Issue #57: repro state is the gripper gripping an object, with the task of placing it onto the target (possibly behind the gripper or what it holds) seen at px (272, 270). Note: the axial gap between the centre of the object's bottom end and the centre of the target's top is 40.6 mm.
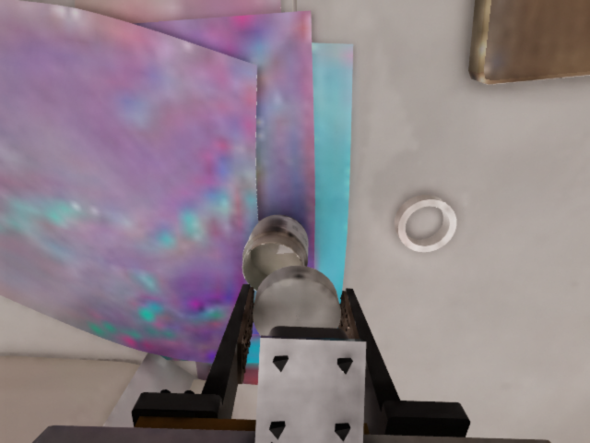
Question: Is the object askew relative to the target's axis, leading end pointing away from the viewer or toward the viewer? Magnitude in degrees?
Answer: 2 degrees away
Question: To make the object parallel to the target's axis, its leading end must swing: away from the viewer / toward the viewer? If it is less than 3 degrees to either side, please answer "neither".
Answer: neither
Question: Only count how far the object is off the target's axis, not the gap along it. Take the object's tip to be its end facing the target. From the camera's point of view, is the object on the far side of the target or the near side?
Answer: The near side
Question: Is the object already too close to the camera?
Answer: Yes
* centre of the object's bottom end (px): (296, 301)
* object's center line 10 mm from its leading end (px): (296, 311)
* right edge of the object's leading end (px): (337, 306)
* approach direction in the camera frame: [0.05, -0.36, 0.93]
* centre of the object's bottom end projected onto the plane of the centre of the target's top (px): (299, 268)
